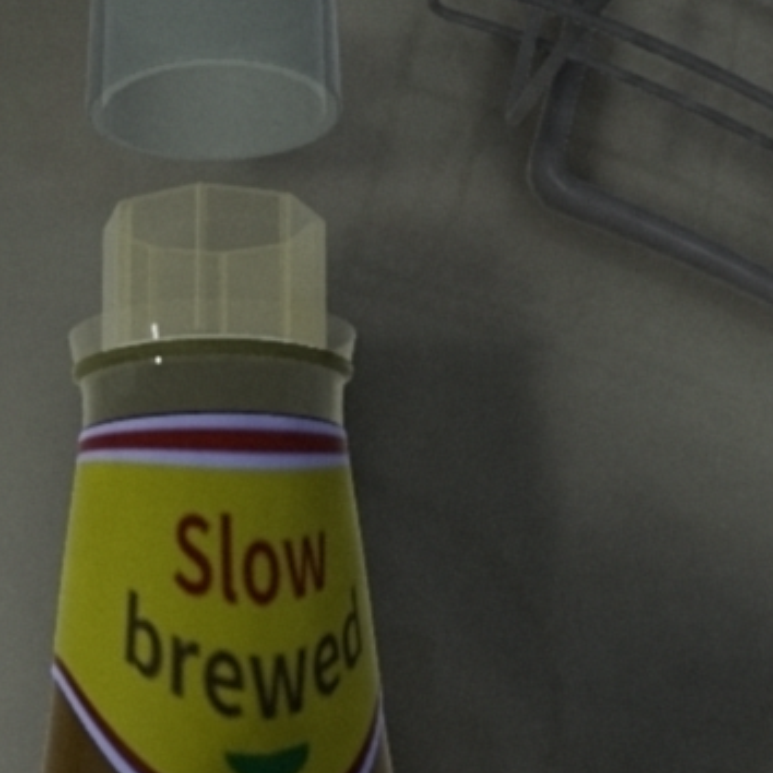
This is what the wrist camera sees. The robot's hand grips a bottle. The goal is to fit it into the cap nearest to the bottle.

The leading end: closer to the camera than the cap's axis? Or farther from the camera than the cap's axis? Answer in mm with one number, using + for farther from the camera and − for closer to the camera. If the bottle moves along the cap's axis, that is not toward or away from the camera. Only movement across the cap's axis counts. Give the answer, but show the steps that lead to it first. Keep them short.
Leading end at (213, 222), cap at (213, 114)
Gap along the axis ≈ 17.1 mm
Pushed straight in, it lands at (211, 105)
Its miss has a component of 9.7 px closer to the camera
Scale that way ≈ 3.34 px/mm
Offset = 9.7 / 3.34 = 2.9 mm
=> -2.9
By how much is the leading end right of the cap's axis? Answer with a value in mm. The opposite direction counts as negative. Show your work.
Leading end at (213, 222), cap at (213, 114)
Gap along the axis ≈ 17.1 mm
Pushed straight in, it lands at (211, 105)
Its miss has a component of 1.8 px left
Scale that way ≈ 8.12 px/mm
Offset = 1.8 / 8.12 = 0.2 mm
=> -0.2
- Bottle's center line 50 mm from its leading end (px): (214, 621)
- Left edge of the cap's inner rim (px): (101, 120)
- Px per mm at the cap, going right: 8.0
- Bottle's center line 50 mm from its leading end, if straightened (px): (219, 621)
